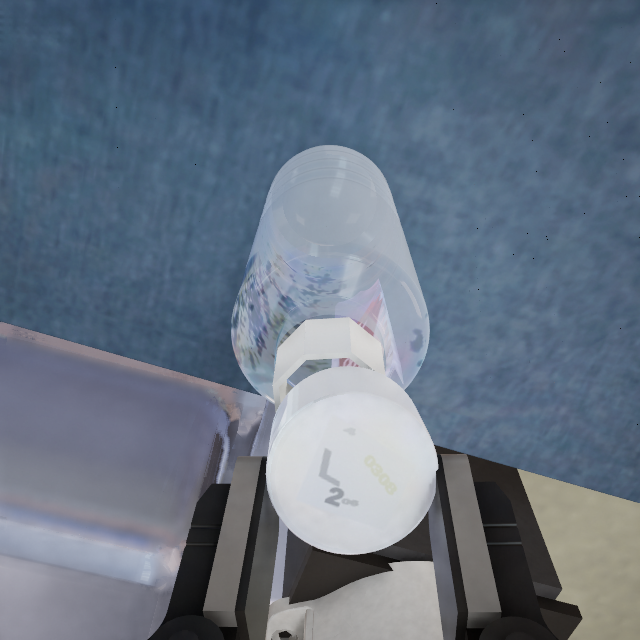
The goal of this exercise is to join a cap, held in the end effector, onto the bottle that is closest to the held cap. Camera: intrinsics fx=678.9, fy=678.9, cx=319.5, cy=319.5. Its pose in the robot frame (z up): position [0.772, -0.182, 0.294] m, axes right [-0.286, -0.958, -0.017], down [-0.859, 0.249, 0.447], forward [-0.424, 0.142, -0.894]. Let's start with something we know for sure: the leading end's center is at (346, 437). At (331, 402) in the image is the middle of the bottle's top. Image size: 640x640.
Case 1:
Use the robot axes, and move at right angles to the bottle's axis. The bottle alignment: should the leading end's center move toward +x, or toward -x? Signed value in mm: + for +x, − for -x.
4

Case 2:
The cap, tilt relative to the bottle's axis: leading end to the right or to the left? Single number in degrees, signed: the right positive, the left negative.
-3

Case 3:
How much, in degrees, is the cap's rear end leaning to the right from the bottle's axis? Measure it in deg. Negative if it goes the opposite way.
3

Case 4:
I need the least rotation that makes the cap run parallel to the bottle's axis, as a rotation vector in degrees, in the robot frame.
[-7, -14, 0]

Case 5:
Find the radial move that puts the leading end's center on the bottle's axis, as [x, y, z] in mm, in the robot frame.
[4.3, 2.2, 0.0]

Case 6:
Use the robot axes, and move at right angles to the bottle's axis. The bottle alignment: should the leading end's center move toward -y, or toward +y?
+y

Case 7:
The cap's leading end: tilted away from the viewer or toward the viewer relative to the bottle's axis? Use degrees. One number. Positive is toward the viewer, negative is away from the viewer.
-15

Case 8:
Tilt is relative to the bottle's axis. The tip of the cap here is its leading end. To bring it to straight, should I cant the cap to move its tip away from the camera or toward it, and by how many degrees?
Tip toward the camera, 15°

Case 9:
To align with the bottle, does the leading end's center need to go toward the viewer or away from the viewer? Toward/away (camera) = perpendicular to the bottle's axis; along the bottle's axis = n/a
Toward

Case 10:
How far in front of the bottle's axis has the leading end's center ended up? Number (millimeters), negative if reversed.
-4

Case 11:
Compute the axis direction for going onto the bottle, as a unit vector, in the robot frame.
[0.00, 0.00, -1.00]

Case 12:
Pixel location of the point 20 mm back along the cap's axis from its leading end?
(352, 474)

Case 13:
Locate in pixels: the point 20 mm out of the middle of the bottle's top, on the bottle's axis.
(331, 457)

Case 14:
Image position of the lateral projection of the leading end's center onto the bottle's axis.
(331, 423)

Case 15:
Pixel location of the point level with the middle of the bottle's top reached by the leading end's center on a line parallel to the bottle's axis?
(345, 415)
